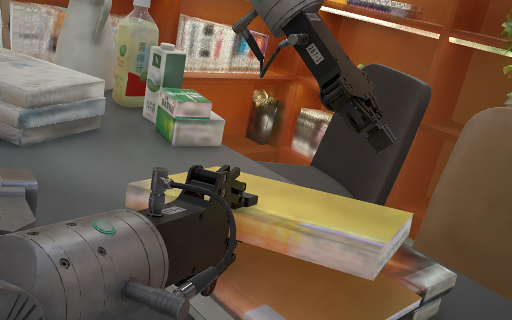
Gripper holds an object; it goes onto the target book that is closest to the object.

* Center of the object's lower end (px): (274, 221)
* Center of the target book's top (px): (270, 256)
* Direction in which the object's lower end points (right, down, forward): [-0.15, 0.98, 0.16]
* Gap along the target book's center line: 27 mm
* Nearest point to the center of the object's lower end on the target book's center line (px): (277, 229)
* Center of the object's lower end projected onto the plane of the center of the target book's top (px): (268, 248)
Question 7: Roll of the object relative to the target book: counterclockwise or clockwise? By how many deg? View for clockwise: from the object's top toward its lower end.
19 degrees counterclockwise
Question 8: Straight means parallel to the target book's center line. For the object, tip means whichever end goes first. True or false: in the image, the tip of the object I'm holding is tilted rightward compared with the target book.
True
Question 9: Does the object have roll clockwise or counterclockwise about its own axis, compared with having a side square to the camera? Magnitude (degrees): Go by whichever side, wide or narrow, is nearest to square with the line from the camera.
21 degrees clockwise
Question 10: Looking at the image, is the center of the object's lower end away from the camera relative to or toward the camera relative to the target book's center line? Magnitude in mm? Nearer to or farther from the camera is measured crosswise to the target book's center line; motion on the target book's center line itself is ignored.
14 mm away
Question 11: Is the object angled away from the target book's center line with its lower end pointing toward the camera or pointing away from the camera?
Toward
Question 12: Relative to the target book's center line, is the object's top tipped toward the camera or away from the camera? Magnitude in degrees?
10 degrees away
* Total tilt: 10 degrees
